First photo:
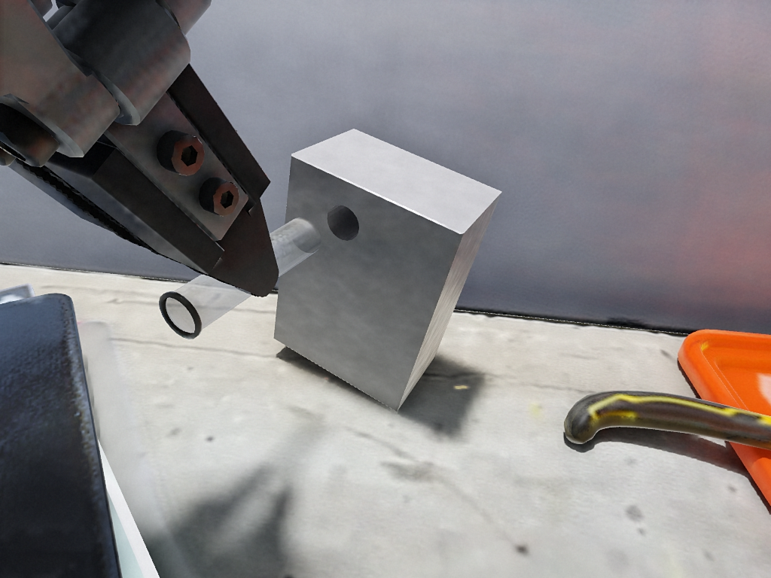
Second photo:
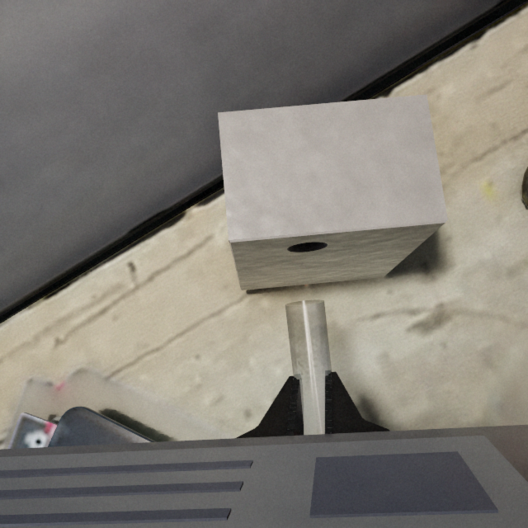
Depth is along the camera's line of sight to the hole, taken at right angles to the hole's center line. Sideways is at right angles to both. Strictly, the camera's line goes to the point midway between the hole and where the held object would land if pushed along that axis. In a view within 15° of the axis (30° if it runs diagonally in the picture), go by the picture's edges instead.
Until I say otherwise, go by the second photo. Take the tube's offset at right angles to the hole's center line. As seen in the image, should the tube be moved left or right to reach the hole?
Right
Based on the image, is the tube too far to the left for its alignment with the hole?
Yes
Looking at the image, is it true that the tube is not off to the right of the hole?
Yes
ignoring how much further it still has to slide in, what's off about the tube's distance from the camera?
it's too close
